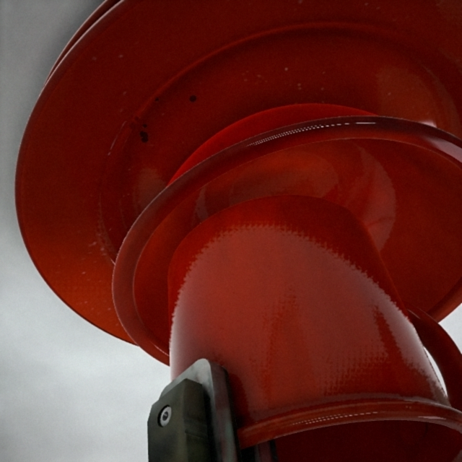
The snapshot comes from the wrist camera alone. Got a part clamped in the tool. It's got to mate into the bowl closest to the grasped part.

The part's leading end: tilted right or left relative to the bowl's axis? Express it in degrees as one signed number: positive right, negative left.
+1

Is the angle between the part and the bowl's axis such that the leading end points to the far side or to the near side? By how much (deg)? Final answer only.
0°

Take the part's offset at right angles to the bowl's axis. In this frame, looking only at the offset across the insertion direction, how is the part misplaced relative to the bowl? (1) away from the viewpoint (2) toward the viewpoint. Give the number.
2

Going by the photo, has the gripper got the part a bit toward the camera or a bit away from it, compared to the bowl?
A bit toward the camera, 25.2 mm.

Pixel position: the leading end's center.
(269, 266)

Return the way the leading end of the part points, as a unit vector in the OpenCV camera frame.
[-0.13, -0.72, 0.68]

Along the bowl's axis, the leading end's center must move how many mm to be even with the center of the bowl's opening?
4.1 mm

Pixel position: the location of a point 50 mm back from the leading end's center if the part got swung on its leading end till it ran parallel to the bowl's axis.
(300, 383)

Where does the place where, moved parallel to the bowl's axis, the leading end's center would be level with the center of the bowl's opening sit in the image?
(267, 258)
